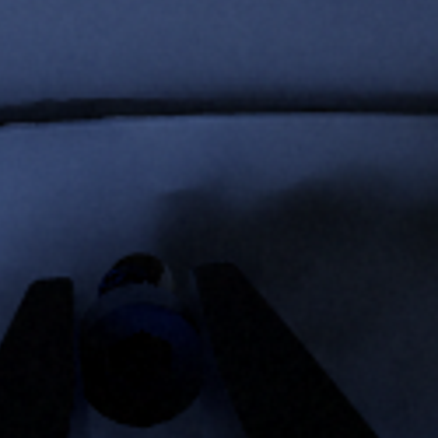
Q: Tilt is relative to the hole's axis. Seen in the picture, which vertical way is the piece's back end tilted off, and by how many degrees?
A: Down, 2°
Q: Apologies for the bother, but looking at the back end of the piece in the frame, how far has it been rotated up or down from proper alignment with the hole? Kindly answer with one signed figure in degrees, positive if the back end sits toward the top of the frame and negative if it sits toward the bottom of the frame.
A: -2°
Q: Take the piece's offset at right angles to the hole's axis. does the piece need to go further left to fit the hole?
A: no
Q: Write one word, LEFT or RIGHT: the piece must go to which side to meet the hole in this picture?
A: RIGHT
